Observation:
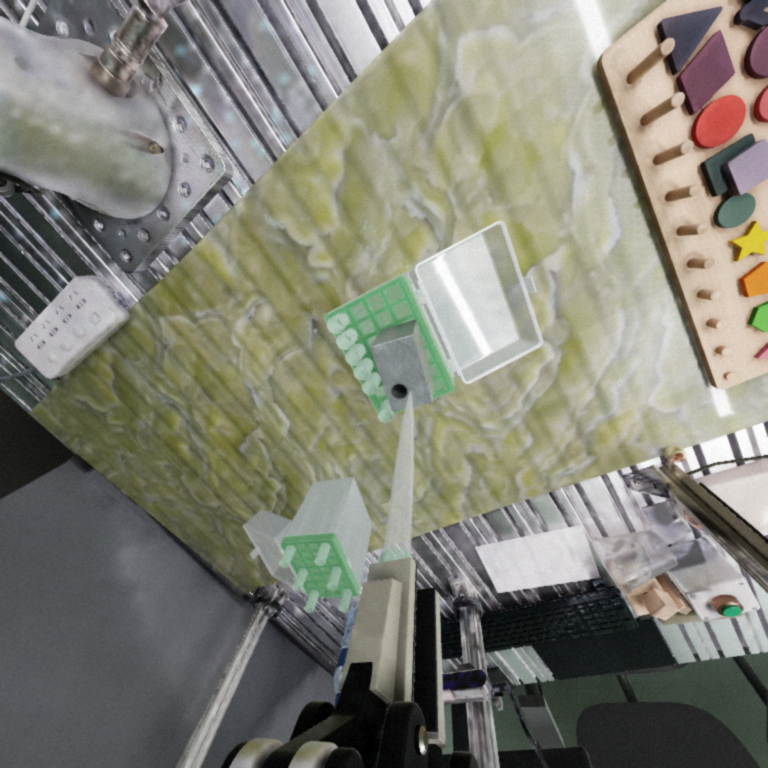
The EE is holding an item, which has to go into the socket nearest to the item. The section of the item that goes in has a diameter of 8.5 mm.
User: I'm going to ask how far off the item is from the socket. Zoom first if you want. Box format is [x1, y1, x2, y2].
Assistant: [380, 340, 480, 440]
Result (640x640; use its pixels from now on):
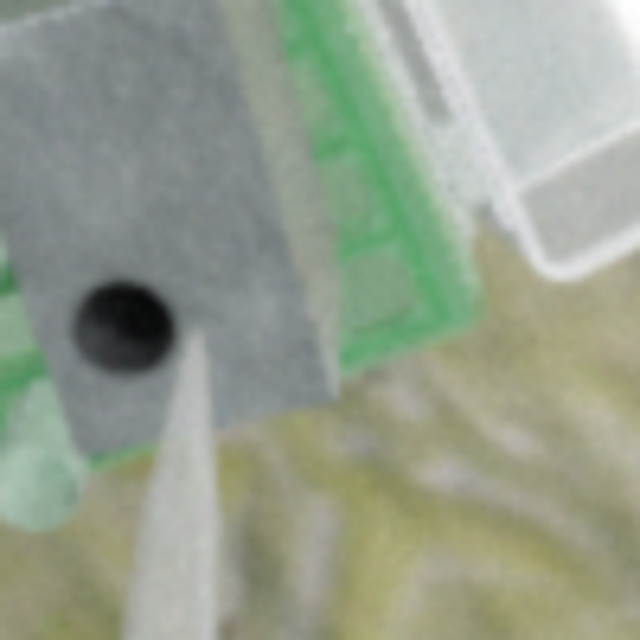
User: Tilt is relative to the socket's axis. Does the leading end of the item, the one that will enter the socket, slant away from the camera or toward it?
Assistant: toward
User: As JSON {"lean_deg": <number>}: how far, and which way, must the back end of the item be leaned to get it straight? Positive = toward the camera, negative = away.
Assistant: {"lean_deg": 6}
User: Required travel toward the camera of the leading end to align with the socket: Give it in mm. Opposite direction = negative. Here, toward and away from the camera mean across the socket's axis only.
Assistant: -6
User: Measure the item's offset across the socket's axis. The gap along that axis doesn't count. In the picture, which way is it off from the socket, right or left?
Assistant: right
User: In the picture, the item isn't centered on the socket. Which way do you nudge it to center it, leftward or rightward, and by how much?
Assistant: Leftward, 9 mm
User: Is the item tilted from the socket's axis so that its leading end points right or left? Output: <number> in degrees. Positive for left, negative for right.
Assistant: 2
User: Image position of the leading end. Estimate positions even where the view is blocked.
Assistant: (196, 336)
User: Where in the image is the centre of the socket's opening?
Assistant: (123, 329)
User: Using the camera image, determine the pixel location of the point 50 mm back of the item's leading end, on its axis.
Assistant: (173, 604)
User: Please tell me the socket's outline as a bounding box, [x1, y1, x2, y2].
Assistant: [73, 283, 173, 374]
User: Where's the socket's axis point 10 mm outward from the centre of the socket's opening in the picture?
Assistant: (115, 363)
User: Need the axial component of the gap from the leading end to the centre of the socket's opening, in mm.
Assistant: 10 mm
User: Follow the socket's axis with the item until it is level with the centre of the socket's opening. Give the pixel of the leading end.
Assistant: (200, 303)
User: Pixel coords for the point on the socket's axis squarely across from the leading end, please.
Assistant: (115, 363)
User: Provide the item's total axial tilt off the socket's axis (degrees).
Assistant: 7 degrees
